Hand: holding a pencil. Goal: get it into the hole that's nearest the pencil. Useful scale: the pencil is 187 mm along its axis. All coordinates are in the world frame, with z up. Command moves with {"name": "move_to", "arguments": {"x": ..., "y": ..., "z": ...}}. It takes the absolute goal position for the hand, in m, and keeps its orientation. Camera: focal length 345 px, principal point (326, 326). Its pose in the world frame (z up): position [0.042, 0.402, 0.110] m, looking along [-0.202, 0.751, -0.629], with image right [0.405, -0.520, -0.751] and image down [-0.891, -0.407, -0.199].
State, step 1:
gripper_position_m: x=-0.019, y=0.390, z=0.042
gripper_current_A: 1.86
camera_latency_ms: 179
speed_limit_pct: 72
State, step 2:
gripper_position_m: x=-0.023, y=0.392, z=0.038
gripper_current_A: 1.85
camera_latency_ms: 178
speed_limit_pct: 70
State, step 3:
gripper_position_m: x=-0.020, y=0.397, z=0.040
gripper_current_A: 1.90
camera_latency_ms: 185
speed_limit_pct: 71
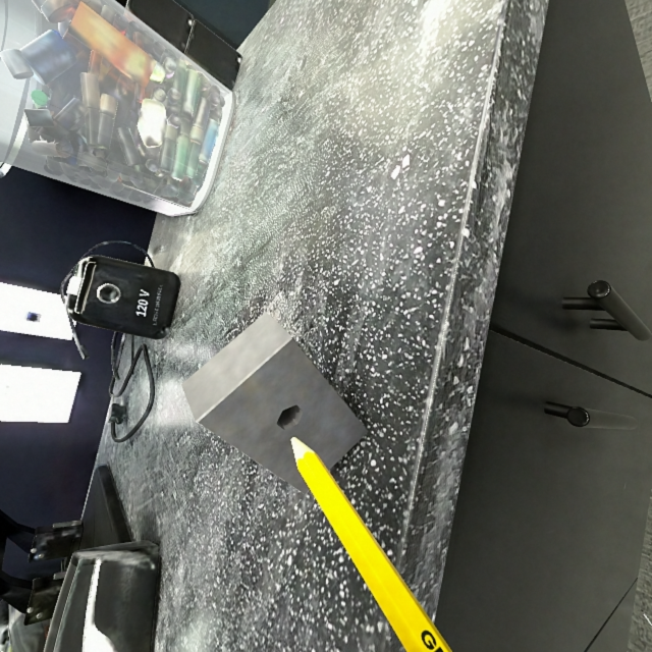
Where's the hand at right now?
x=-0.020, y=0.397, z=0.040
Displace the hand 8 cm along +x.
{"name": "move_to", "arguments": {"x": 0.060, "y": 0.397, "z": 0.040}}
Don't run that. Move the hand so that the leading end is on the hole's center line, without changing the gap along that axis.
{"name": "move_to", "arguments": {"x": -0.019, "y": 0.397, "z": 0.036}}
